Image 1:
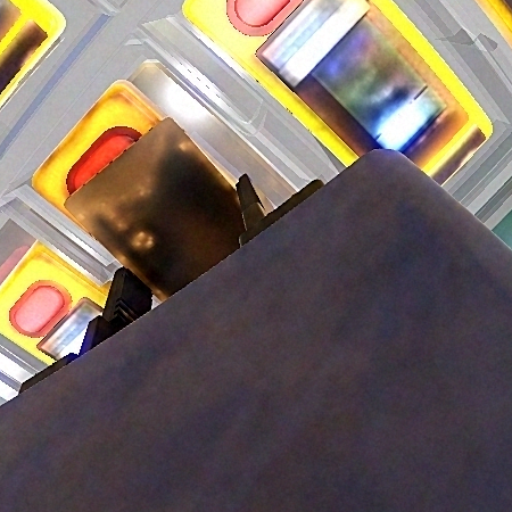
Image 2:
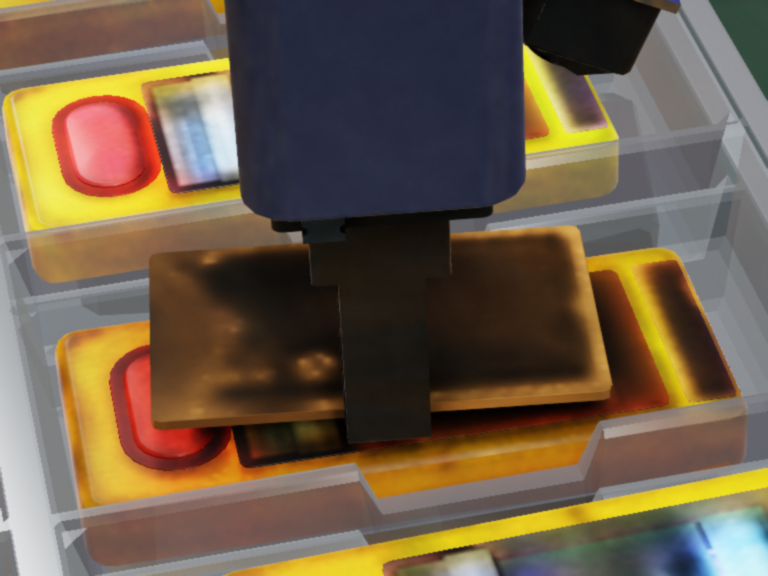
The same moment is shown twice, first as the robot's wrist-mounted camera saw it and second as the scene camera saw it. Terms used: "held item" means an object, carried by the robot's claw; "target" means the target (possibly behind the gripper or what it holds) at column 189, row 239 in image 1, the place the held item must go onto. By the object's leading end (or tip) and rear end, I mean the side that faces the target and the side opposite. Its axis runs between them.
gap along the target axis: 8.6 mm
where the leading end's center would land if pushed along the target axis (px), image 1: (189, 229)
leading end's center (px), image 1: (189, 239)

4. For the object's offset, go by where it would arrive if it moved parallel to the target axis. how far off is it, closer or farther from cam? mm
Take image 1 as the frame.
closer, 4.5 mm

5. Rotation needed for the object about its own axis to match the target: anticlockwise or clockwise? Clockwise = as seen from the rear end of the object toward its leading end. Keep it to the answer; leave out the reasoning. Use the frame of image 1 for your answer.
anticlockwise
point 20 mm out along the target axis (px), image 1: (188, 265)
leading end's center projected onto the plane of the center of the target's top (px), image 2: (375, 362)
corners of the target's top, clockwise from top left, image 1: (116, 80), (340, 283), (245, 356), (25, 184)
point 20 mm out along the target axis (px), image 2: (390, 288)

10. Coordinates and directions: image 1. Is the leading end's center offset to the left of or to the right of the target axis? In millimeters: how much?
0.3 mm left

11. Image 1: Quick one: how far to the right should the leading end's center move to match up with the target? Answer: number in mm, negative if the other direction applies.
+0.3
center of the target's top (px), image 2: (394, 370)
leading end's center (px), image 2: (373, 328)
